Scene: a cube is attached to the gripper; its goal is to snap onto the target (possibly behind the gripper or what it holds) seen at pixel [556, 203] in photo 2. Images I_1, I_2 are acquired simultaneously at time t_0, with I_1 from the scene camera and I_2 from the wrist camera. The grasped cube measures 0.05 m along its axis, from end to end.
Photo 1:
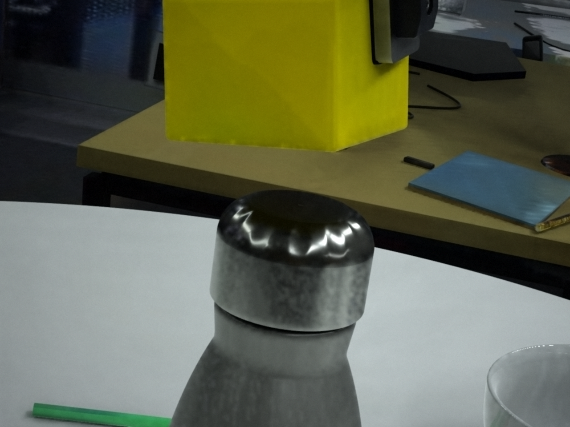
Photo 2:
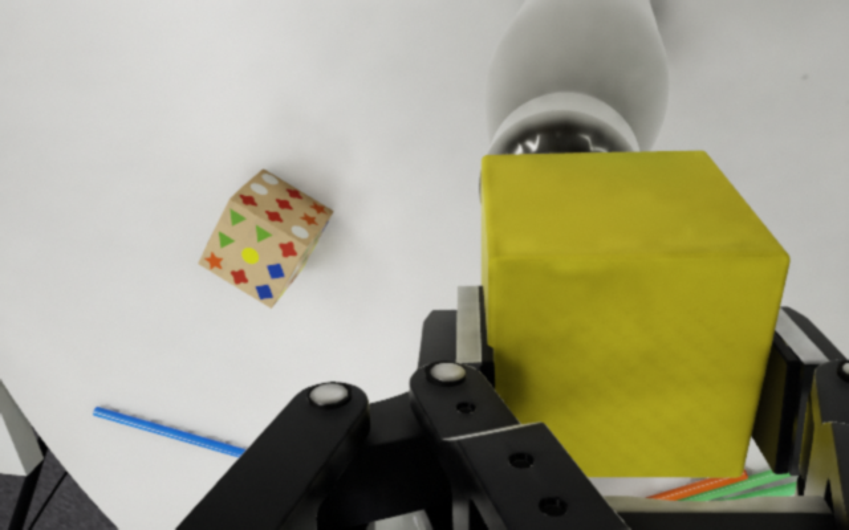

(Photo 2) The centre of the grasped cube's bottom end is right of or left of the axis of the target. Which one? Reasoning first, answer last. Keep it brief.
Leading end at [585, 249], target at [556, 203]
Gap along the axis ≈ 17.1 mm
Pushed straight on, it lands at [587, 220]
Its miss has a component of 32.4 px right
Scale that way ≈ 3.99 px/mm
Offset = 32.4 / 3.99 = 8.1 mm
=> Right
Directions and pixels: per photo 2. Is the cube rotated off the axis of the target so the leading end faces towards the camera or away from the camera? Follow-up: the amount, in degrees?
1 degree towards
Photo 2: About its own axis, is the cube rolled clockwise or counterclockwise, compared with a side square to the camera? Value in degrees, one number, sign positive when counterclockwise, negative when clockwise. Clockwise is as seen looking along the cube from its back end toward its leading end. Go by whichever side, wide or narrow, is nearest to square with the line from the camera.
-19
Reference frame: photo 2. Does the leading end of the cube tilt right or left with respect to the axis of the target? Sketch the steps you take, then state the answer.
Leading end at [585, 249]
50 mm back along its center line: [626, 377]
If it were straight, that would be at [577, 368]
The difference has a component of 49.4 px right
At about 5.74 px/mm, that's 49.4 / 5.74 = 8.6 mm
Its back end leans asin(8.6 / 50) = 10° that way, so its leading end points left
=> Left
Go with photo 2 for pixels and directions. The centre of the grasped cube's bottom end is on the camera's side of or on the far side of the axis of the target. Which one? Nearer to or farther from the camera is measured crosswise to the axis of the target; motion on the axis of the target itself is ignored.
Far side
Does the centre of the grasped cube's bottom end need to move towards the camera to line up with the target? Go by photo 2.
Yes
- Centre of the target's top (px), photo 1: [300, 205]
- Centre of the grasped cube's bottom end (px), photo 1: [290, 134]
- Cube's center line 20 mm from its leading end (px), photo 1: [290, 60]
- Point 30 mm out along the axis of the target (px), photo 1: [316, 96]
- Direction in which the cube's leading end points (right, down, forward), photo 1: [0.00, 0.98, 0.20]
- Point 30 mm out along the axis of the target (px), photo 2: [548, 254]
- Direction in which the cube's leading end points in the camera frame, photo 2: [0.04, -0.48, 0.88]
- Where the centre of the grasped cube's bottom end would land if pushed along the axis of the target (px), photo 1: [282, 194]
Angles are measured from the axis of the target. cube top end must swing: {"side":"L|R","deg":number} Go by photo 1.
{"side":"R","deg":8}
